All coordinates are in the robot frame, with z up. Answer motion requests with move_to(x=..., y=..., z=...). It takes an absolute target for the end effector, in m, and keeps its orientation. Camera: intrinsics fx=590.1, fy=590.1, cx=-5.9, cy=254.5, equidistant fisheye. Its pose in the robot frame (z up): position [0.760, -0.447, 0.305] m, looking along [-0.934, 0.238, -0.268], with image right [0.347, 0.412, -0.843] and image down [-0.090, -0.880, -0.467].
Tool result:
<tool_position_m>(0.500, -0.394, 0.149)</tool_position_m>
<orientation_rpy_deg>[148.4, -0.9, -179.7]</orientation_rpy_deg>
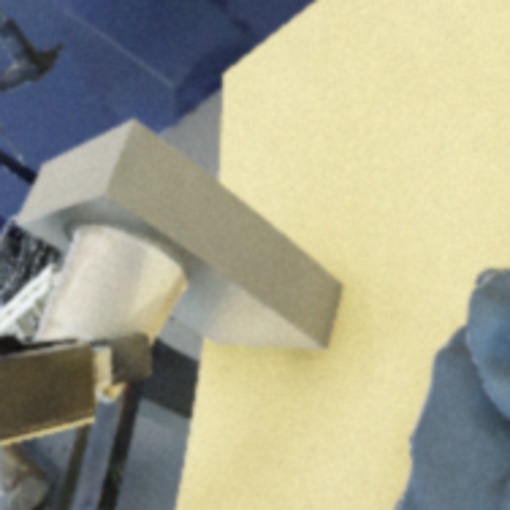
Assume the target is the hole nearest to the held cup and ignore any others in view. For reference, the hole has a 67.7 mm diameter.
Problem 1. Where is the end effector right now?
(0.500, -0.394, 0.149)
